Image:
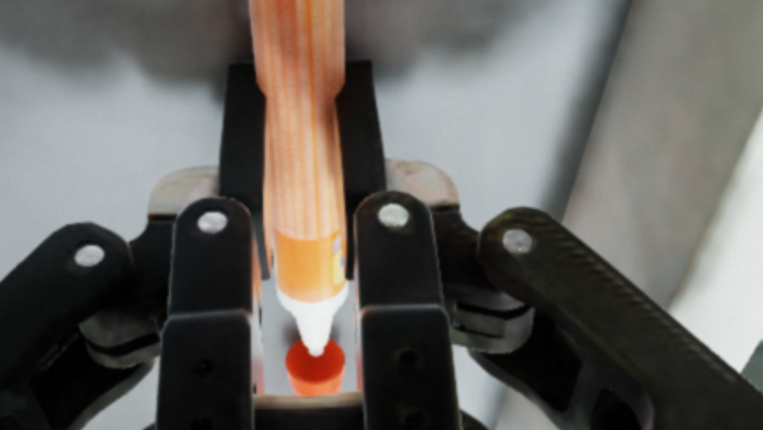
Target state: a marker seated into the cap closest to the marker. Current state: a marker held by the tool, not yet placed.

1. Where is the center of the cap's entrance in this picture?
(315, 359)
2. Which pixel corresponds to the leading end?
(316, 351)
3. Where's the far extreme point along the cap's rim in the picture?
(313, 338)
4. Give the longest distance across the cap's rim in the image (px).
53 px
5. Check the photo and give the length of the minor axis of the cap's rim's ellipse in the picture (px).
42 px
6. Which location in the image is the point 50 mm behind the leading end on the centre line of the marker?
(308, 206)
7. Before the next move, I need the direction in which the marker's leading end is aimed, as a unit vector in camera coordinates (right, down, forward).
[0.01, 0.66, 0.75]
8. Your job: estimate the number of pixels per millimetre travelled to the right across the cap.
4.1
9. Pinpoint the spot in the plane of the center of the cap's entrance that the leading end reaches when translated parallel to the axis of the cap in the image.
(316, 353)
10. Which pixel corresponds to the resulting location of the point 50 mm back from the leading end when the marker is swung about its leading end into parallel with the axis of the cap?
(306, 205)
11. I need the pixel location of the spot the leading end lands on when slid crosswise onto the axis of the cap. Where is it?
(315, 358)
